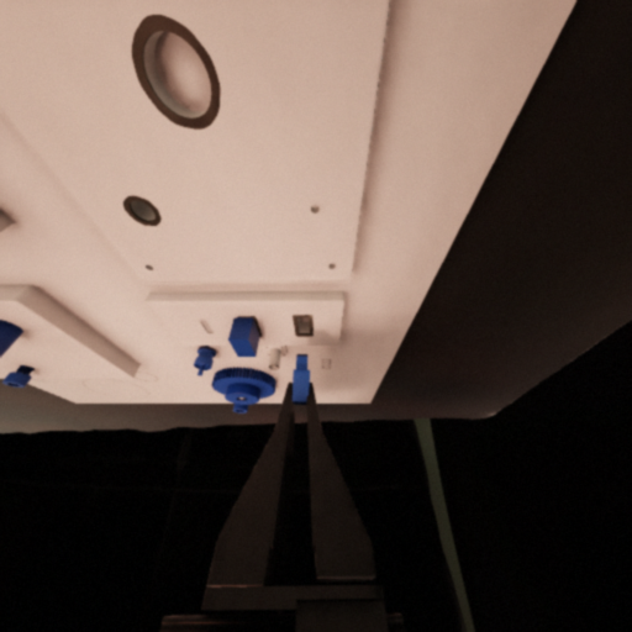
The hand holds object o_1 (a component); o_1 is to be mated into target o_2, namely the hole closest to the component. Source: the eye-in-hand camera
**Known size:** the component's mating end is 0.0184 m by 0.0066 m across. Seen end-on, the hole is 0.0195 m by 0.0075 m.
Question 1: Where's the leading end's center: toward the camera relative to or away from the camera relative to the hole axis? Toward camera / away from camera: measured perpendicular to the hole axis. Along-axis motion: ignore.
Away
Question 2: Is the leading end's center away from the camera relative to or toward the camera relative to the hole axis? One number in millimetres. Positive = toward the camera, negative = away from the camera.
-5.9
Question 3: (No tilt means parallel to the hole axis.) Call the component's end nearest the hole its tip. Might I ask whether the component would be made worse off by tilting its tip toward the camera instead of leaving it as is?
Yes
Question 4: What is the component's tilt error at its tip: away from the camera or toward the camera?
The tip is off by 8° toward the camera.
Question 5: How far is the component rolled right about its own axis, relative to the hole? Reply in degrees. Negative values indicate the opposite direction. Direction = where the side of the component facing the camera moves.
6
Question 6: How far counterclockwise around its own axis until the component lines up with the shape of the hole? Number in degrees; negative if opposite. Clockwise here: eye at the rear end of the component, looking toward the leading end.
6
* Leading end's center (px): (301, 359)
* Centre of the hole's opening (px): (303, 326)
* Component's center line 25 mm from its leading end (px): (300, 401)
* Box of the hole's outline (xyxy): [296, 317, 309, 334]
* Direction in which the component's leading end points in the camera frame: [0.01, -0.87, 0.49]
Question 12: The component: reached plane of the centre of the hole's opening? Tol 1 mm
No
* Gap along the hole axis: 21.0 mm
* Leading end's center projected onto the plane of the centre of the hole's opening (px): (303, 331)
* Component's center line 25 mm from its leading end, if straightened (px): (299, 399)
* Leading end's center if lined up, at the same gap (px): (302, 354)
